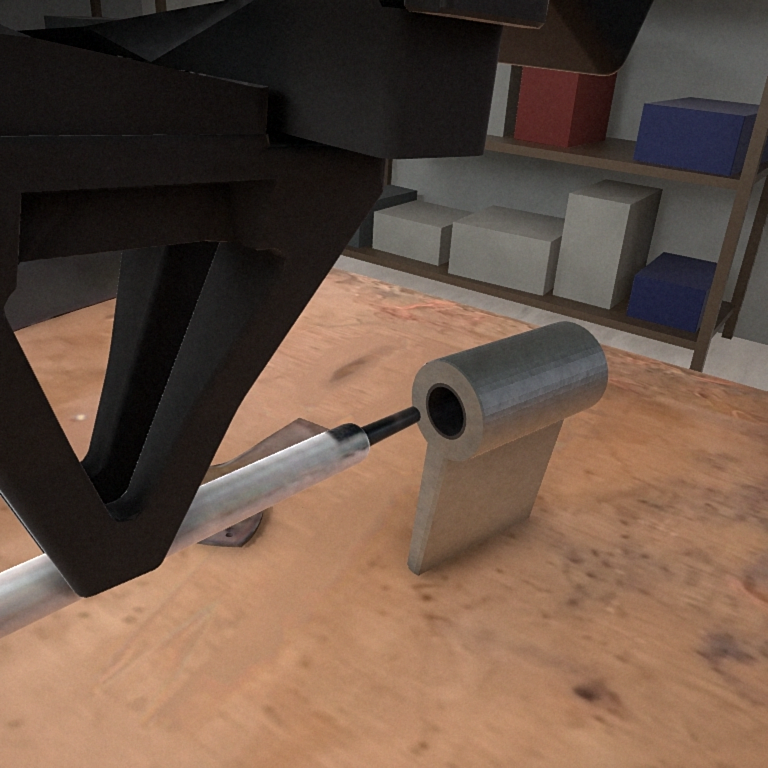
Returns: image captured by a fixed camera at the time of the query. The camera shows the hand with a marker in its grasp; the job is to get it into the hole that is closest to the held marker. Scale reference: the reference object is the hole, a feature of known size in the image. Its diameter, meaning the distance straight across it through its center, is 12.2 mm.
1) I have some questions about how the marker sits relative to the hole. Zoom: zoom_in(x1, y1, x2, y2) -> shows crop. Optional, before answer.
zoom_in(290, 310, 480, 500)
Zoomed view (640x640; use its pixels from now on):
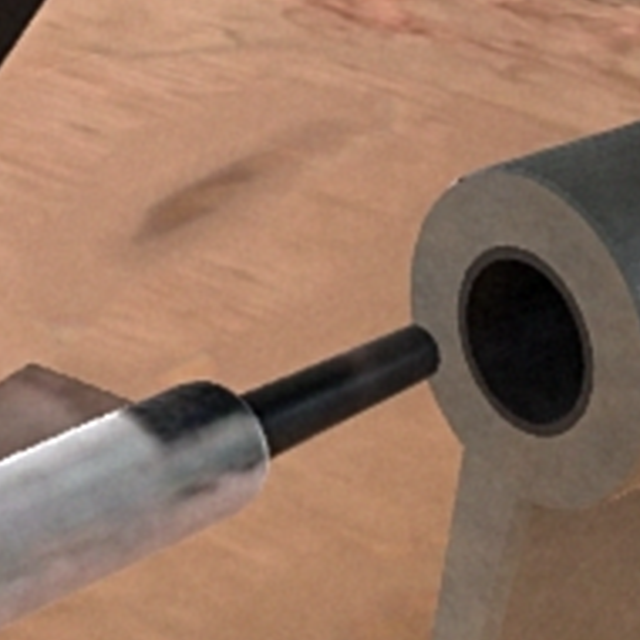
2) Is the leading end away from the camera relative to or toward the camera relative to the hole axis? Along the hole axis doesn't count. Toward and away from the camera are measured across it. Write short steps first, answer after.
Leading end at [425, 348], hole at [523, 341]
Gap along the axis ≈ 6.8 mm
Pushed straight in, it lands at [497, 323]
Its miss has a component of 18.6 px away from the camera
Scale that way ≈ 8.86 px/mm
Offset = 18.6 / 8.86 = 2.1 mm
Answer: away
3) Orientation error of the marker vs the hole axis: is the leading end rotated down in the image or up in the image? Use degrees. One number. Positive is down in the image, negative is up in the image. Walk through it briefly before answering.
Leading end at [425, 348]
30 mm back along its center line: [90, 503]
If it were straight, that would be at [64, 476]
The difference has a component of 33.5 px down in the image
At about 16.03 px/mm, that's 33.5 / 16.03 = 2.1 mm
Its rear end leans asin(2.1 / 30) = 4° that way, so its leading end points up in the image
Answer: -4
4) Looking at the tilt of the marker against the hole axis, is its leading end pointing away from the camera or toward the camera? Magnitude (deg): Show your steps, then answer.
If it were straight, the marker would be seen about 53° from end-on
It's seen about 50° from end-on
Its rear end leans 53 - 50 = 3° toward the camera, so its leading end points away from the camera
Answer: 3 degrees away
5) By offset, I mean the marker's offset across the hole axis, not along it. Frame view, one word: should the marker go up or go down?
down
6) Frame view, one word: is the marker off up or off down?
up
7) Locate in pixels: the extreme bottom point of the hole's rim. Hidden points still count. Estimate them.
[553, 423]
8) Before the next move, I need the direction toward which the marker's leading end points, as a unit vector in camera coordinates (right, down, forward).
[0.72, -0.30, 0.63]
